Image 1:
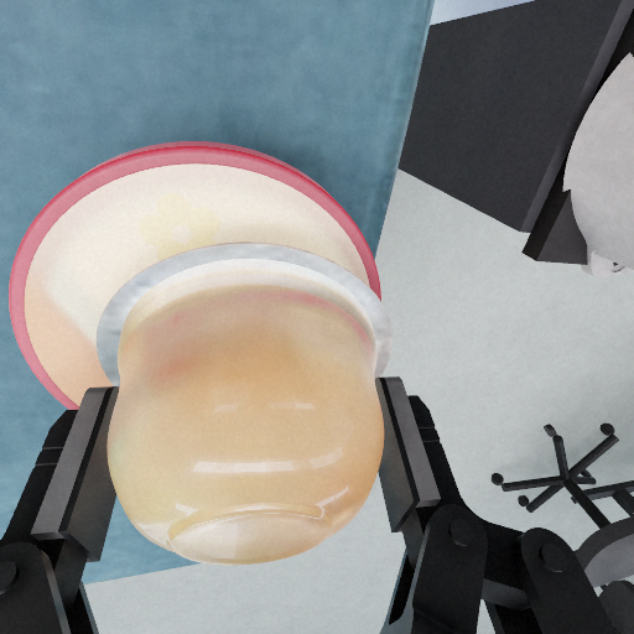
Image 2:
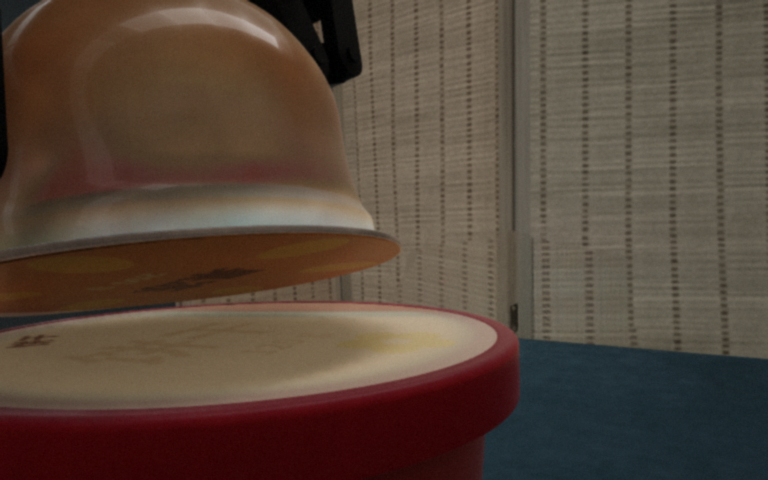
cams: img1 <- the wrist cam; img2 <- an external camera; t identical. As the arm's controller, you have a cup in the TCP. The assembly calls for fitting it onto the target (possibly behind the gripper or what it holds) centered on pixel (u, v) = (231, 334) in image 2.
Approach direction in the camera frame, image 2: [0.02, 1.00, 0.02]
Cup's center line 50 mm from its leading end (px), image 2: (142, 51)
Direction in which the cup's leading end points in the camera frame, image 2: [0.14, 0.98, -0.15]
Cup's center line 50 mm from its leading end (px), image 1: (255, 531)
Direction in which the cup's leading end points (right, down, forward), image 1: [-0.11, -0.68, 0.73]
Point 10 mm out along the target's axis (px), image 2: (229, 287)
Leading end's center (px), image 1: (255, 367)
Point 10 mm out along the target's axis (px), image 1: (216, 353)
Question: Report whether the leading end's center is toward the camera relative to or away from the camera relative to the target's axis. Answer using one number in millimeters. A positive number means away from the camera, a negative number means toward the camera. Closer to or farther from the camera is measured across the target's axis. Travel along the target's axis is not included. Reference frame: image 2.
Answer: -3.6
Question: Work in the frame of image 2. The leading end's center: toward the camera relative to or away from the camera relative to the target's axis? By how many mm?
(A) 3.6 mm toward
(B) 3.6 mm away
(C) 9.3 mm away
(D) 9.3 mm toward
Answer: A
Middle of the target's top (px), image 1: (216, 335)
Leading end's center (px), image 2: (162, 285)
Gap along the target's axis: 11.3 mm
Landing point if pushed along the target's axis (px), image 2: (164, 341)
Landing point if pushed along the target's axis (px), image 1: (253, 347)
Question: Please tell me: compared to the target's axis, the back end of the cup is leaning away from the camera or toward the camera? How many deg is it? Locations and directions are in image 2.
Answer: Away, 11.2 deg
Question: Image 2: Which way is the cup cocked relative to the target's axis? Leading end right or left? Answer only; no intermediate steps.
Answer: Right
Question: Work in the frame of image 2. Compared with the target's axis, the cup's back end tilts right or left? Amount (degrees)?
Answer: Left, 3.7 deg
